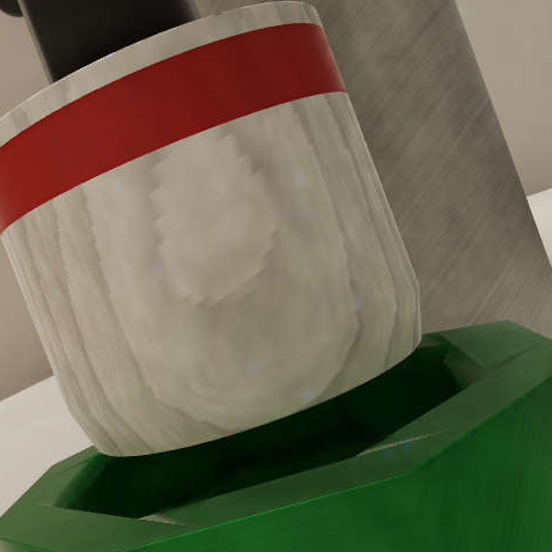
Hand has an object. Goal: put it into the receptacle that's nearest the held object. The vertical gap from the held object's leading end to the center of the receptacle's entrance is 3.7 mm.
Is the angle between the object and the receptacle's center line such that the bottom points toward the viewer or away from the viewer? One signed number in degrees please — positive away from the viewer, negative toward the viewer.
0
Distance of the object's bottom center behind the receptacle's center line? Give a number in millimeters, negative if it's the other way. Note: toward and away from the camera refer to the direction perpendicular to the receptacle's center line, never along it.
5
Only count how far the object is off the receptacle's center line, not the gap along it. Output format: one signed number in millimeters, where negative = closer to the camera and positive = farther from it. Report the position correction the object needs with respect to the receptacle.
-5
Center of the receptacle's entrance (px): [254, 422]
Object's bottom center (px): [251, 390]
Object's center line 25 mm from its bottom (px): [190, 231]
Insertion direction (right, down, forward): [0.36, 0.93, 0.03]
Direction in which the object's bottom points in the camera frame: [0.36, 0.93, 0.03]
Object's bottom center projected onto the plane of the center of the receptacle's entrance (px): [260, 413]
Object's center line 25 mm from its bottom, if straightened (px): [191, 231]
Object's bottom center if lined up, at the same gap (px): [245, 398]
